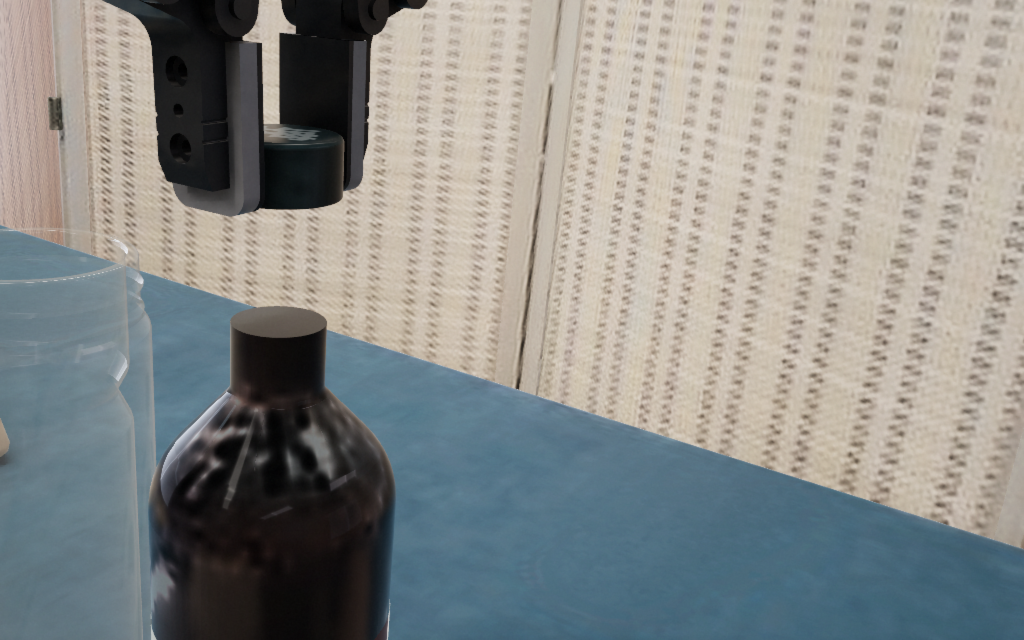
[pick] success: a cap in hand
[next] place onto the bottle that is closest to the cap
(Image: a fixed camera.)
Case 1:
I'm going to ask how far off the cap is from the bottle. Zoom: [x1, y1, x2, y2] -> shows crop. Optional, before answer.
[70, 40, 430, 400]
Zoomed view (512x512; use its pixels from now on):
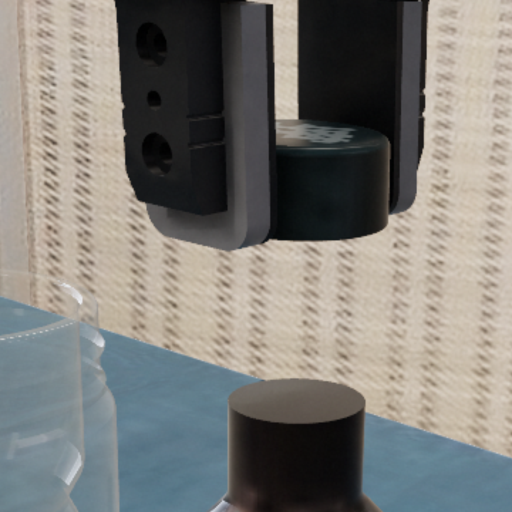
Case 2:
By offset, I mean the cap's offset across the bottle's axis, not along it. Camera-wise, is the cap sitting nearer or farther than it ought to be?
nearer
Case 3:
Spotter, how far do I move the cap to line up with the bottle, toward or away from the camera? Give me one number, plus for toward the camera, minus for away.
-2.3 mm
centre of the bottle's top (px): [297, 400]
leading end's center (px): [299, 220]
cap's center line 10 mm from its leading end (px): [299, 162]
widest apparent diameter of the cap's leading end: 180 px
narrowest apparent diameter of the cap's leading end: 40 px
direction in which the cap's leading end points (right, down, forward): [-0.08, 0.94, 0.34]
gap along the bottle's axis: 0.0332 m
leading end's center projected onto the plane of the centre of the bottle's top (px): [297, 404]
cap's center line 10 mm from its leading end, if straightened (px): [300, 162]
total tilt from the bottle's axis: 1 degree
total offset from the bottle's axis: 0.0023 m
